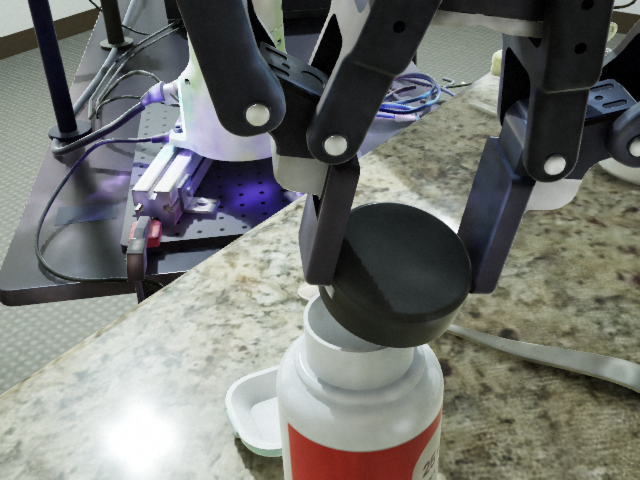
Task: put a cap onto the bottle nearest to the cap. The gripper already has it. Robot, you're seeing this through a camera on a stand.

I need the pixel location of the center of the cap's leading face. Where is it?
(387, 287)
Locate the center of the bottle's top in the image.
(358, 315)
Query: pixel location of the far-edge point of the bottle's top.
(359, 281)
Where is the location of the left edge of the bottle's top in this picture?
(302, 314)
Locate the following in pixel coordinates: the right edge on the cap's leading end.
(457, 297)
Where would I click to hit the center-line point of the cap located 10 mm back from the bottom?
(396, 265)
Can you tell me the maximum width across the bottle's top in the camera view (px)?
111 px
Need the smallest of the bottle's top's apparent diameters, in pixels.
70 px
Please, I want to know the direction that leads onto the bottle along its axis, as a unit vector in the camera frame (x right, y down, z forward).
[0.03, 0.83, 0.55]
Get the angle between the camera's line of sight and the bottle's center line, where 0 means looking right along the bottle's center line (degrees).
51°
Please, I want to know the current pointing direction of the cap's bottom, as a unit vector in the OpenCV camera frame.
[-0.17, 0.63, 0.75]
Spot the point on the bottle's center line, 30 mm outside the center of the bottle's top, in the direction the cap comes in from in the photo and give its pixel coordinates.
(358, 225)
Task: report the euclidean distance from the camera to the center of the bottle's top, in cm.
21.2 cm
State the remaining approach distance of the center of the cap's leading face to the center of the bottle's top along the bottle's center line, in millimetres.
9.3 mm
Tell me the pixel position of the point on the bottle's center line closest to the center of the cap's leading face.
(358, 288)
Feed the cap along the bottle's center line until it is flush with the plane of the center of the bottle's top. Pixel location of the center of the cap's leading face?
(387, 313)
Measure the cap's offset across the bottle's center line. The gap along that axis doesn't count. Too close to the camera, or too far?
Too far.
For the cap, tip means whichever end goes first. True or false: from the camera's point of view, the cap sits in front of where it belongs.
False
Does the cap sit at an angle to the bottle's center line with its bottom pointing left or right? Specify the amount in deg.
left, 13°
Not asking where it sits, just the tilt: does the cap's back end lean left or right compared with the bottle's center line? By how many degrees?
right, 13°
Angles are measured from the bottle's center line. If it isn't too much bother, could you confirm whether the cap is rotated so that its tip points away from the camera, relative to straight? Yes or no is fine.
Yes
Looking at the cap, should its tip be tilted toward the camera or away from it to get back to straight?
toward
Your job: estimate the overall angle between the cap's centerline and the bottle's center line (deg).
20°
